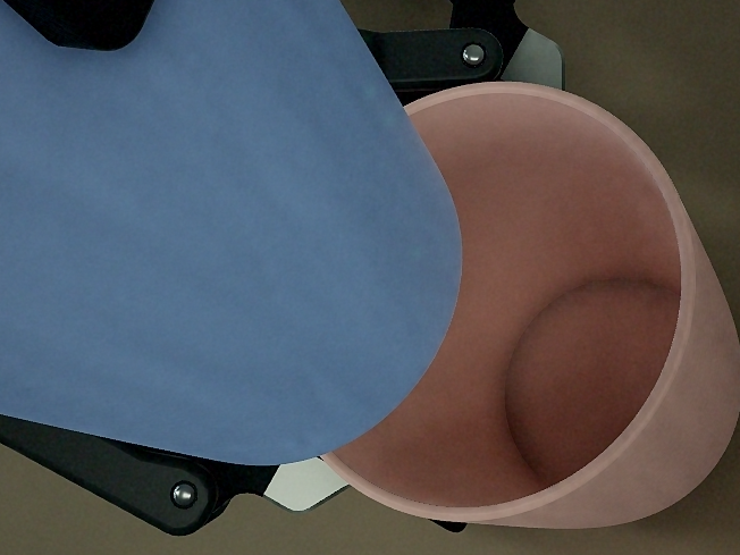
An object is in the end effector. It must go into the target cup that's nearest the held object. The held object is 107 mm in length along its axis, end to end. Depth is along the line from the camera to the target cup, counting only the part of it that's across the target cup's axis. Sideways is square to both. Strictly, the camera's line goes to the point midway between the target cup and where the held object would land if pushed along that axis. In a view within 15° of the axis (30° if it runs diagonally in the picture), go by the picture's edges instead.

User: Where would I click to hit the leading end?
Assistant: (307, 295)

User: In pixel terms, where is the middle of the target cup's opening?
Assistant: (469, 290)

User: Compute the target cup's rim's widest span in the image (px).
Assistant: 428

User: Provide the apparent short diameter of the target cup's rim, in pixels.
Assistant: 381

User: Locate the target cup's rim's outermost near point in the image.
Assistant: (651, 394)

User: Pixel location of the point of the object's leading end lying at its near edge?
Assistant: (432, 371)

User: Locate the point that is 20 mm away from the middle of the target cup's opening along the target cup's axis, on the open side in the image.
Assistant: (423, 260)

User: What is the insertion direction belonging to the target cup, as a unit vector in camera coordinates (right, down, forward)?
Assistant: [0.40, 0.29, 0.87]

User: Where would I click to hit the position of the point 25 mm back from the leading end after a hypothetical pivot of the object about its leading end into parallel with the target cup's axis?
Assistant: (223, 251)

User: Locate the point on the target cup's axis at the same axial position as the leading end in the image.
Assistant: (393, 239)

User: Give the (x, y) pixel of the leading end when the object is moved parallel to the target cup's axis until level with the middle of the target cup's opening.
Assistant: (392, 338)

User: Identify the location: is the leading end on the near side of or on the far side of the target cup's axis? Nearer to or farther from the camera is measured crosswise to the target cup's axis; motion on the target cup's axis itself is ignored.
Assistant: Far side

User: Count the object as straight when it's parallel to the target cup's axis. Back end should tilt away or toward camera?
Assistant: toward

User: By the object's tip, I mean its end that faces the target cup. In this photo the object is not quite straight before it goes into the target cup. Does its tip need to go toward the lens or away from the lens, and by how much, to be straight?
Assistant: Away from the lens, 7°

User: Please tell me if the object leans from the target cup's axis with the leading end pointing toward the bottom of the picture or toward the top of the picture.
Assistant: Down

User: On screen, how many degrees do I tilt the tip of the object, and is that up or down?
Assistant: 5°, up

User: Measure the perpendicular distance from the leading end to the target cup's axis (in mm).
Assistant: 16.5
